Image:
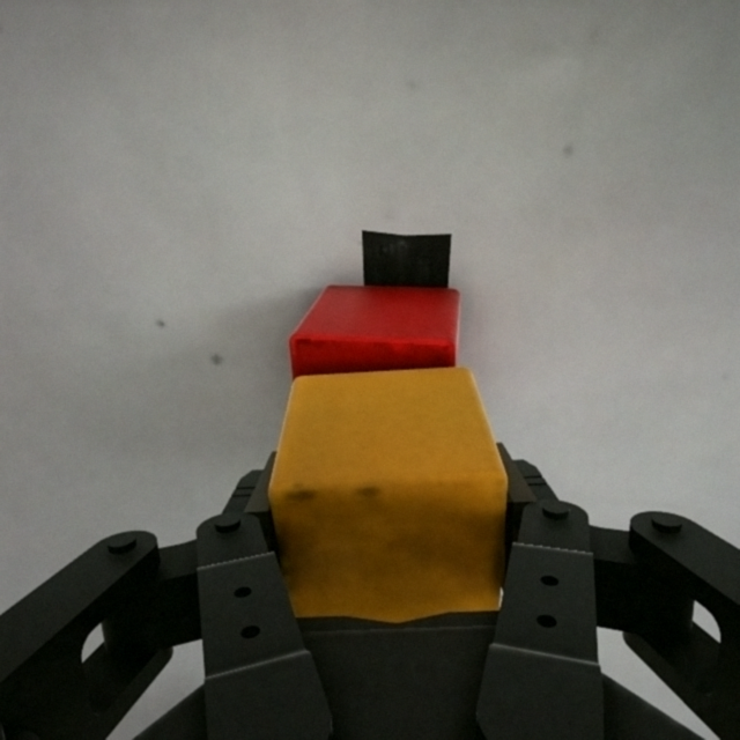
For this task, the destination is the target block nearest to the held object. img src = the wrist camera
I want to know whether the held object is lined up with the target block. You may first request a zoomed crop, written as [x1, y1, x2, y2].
[170, 260, 610, 700]
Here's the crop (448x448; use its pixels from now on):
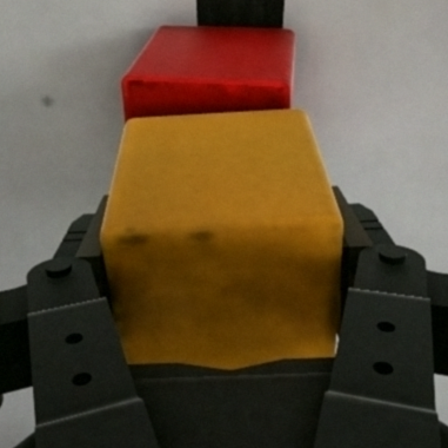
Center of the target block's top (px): [204, 158]
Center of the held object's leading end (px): [219, 185]
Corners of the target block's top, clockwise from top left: [118, 79], [289, 86], [283, 231], [132, 219]
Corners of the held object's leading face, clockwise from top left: [125, 116], [305, 105], [302, 245], [145, 254]
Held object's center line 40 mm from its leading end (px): [225, 292]
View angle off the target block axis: 33 degrees
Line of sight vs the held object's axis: 35 degrees
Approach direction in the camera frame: [0.16, -0.45, 0.88]
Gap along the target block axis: 6 mm
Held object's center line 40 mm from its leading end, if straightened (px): [193, 287]
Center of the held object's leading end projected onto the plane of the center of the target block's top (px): [222, 173]

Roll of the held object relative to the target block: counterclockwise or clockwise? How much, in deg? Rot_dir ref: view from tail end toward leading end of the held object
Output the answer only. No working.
Counterclockwise, 2 degrees

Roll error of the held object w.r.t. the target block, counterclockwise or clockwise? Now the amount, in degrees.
Counterclockwise, 2 degrees

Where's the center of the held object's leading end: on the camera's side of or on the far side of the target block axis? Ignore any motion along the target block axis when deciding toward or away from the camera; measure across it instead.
Far side

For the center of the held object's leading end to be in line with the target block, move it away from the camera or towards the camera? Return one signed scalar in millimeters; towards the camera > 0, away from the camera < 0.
3

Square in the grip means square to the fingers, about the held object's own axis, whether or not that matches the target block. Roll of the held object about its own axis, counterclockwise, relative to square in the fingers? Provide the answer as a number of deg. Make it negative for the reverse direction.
1

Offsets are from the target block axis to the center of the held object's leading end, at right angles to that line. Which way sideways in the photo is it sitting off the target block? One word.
right

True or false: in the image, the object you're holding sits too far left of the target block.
False

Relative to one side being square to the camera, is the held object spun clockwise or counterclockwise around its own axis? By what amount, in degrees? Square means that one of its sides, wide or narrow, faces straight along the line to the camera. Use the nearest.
0 degrees
